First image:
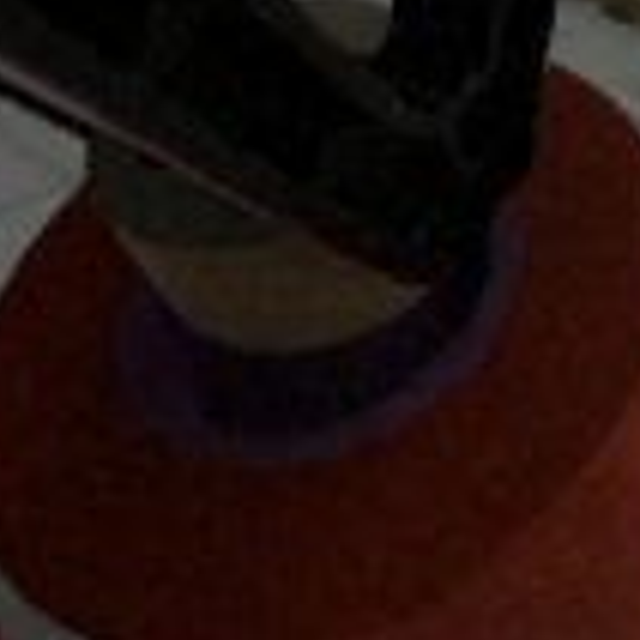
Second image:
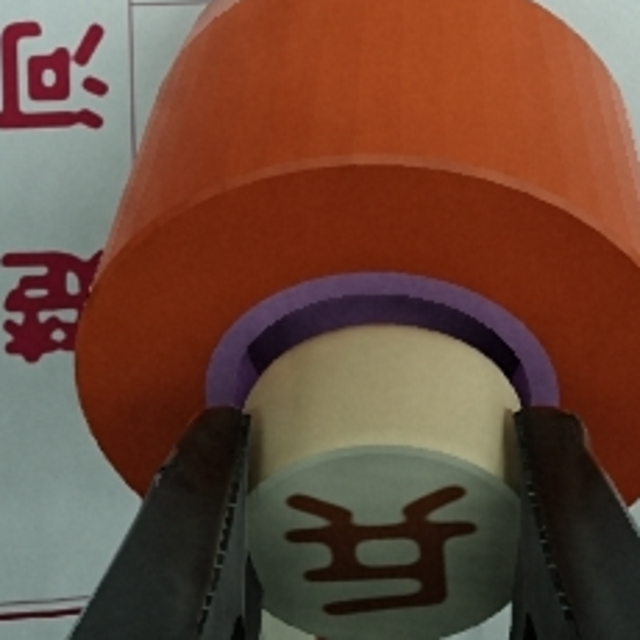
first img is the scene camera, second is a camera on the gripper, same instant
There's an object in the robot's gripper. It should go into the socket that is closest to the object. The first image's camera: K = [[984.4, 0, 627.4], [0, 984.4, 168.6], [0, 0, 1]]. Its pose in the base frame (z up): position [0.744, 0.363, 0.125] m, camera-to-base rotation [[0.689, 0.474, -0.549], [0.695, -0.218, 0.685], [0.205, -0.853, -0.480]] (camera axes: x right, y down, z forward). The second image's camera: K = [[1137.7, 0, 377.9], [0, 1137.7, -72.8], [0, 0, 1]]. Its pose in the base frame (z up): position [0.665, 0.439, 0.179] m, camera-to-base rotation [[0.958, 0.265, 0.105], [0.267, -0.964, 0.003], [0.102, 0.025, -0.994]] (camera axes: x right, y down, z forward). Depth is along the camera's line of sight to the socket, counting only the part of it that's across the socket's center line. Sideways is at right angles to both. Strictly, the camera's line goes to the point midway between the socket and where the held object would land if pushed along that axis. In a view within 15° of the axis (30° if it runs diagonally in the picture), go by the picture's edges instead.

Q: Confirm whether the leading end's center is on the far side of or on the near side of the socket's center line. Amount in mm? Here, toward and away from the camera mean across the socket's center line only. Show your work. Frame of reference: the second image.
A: The second image: leading end at (382, 421), socket at (381, 402)
The first image: leading end at (326, 219), socket at (321, 272)
Let g be the gap along the axis, d the offset away from the second image's camera, and s the offset to the right in the second image
s ≈ 0.2 mm
In the second image it looks 1.5 mm out along the axis: 0.77 g + 0.63 d = 1.5
In the first image it looks 2.4 mm across the axis (right is positive): -0.92 d + 0.4 s = 2.4
Solving: g = 4.0 mm, d = -2.5 mm
Answer: Near side, 2.5 mm
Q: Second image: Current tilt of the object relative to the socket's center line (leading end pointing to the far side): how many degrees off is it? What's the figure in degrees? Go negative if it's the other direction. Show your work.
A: Leading end at (382, 421)
10 mm back along its center line: (382, 525)
If it were straight, that would be at (379, 527)
The difference has a component of 2.0 px to the near side
At about 7.9 px/mm, that's 2.0 / 7.9 = 0.3 mm
Its tail end leans asin(0.3 / 10) = 2° that way, so its leading end points to the far side
Answer: 2
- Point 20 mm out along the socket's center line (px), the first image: (206, 92)
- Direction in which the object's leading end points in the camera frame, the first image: [0.10, 0.66, 0.74]
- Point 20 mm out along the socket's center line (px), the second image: (373, 620)
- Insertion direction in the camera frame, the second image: [0.03, -0.47, 0.88]
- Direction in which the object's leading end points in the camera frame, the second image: [0.00, -0.45, 0.89]
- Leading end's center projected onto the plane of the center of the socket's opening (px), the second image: (384, 383)
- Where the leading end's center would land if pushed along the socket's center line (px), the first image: (344, 249)
